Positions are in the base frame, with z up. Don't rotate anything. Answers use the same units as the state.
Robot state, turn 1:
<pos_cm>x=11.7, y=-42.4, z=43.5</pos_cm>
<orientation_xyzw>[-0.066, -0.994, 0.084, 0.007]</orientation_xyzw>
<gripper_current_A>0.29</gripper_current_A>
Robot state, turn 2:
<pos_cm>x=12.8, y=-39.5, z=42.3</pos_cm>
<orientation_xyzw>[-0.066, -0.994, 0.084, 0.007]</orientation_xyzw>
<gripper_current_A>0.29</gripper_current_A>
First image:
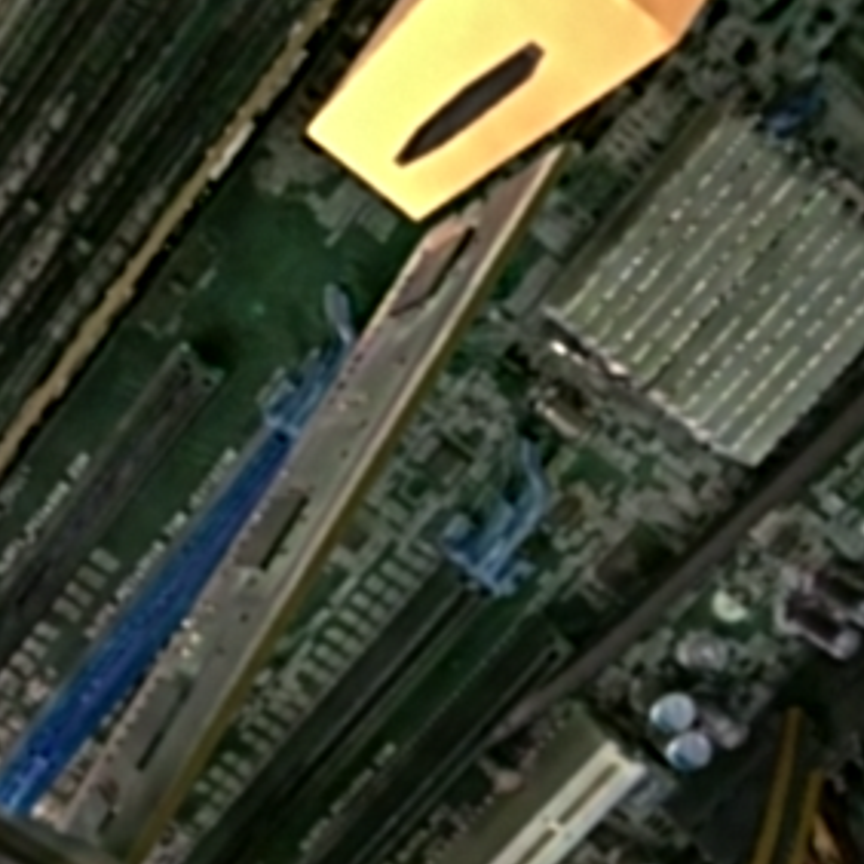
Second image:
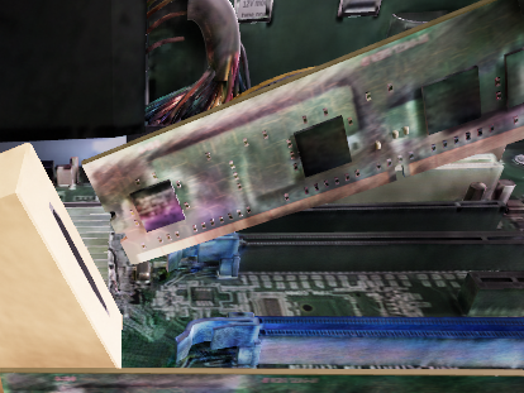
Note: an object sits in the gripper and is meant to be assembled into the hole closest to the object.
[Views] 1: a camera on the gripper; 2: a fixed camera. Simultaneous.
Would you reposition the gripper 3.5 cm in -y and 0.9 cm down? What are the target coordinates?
x=12.8, y=-43.0, z=41.4
